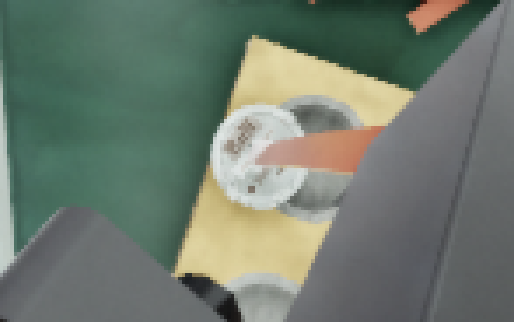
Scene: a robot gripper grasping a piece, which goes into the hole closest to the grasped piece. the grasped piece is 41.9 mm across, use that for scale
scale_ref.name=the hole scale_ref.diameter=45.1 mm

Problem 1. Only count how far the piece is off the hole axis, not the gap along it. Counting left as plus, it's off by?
25.0 mm
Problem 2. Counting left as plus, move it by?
-25.0 mm
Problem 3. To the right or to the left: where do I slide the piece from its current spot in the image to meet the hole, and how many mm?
To the right, 25.0 mm
